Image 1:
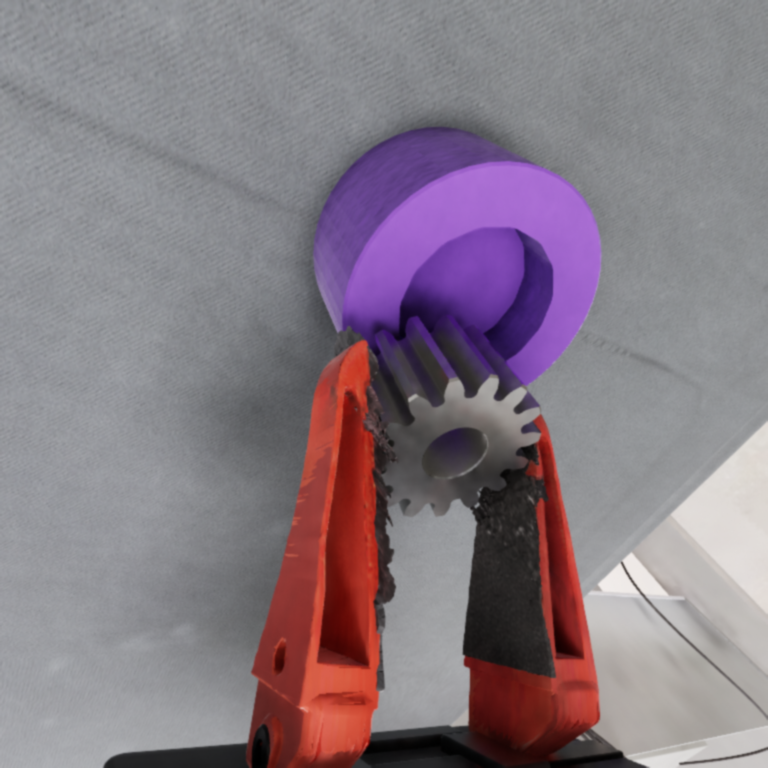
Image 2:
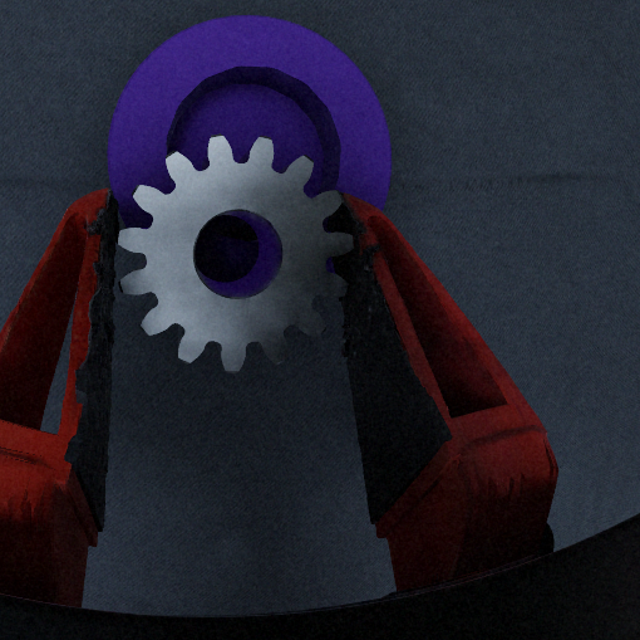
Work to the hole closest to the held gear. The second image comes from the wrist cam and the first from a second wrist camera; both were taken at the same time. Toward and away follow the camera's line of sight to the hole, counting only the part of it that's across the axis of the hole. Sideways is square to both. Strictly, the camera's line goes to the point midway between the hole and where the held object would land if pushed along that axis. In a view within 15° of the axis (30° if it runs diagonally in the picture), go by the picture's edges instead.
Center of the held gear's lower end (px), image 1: [418, 385]
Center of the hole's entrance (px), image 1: [478, 309]
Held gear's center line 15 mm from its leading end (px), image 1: [438, 423]
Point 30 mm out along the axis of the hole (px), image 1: [538, 374]
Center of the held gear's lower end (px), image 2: [225, 248]
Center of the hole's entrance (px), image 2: [255, 151]
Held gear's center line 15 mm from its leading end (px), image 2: [232, 251]
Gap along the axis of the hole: 6.4 mm
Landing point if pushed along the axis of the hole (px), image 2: [222, 248]
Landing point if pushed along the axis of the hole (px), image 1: [410, 372]
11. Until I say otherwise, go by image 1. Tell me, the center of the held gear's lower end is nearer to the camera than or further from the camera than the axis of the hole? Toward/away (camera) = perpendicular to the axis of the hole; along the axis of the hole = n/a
Further
